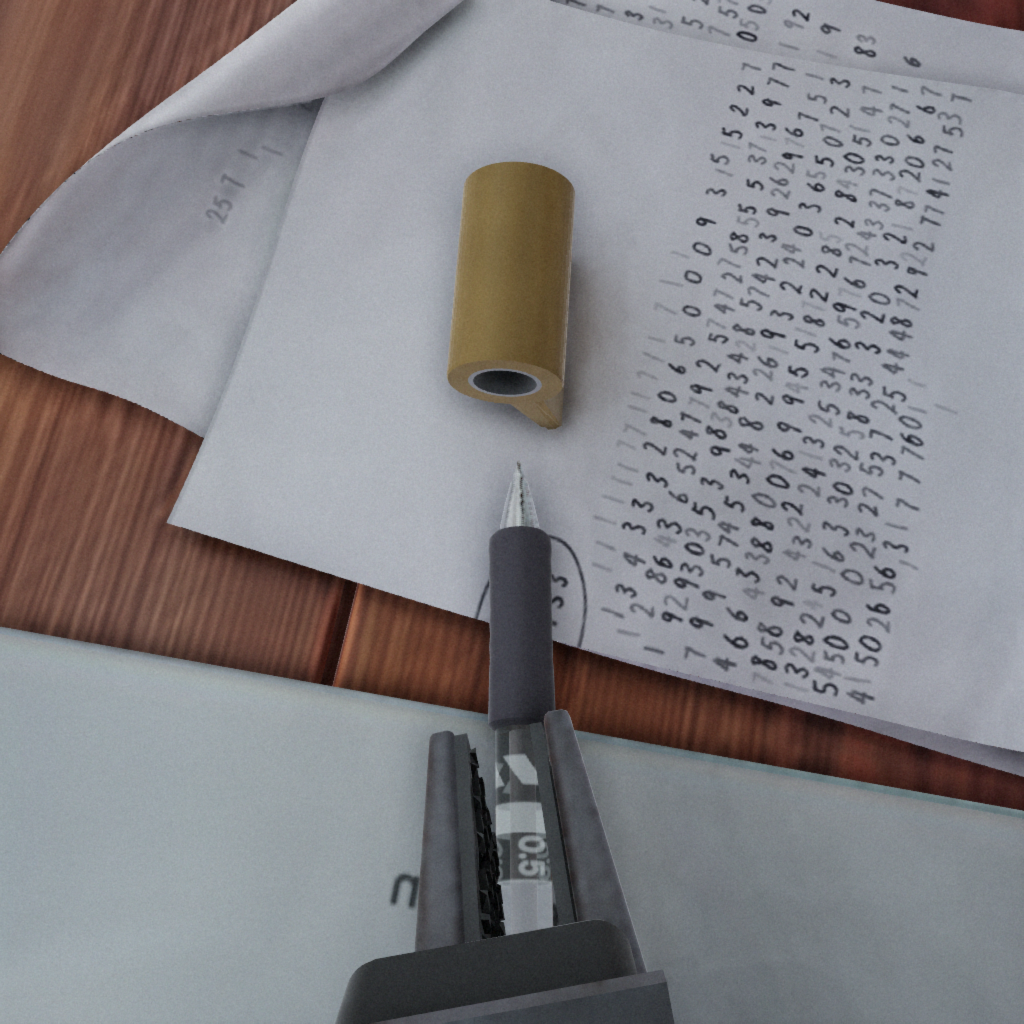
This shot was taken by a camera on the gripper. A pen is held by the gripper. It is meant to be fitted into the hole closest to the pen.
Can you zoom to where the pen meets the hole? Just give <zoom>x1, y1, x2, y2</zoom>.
<zoom>310, 310, 690, 690</zoom>
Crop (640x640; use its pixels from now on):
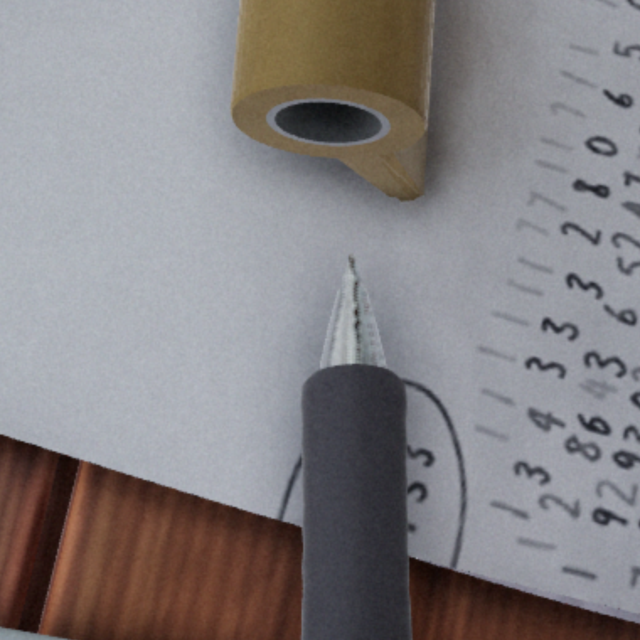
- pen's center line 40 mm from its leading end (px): (355, 586)
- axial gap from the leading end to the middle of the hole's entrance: 16.1 mm
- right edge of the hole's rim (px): (382, 126)
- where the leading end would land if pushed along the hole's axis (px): (361, 124)
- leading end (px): (351, 254)
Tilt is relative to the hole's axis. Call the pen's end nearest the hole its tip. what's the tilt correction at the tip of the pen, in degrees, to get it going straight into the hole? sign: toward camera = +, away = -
+8.3°
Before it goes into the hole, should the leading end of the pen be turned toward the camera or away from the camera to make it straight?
toward
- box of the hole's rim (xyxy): [274, 102, 381, 142]
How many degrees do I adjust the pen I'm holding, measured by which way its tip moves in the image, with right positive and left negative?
4.1°
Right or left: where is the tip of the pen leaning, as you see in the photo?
left
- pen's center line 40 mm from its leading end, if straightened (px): (327, 597)
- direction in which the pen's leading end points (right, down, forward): [-0.01, -0.92, 0.40]
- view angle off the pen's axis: 63.8°
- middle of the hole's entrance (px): (328, 122)
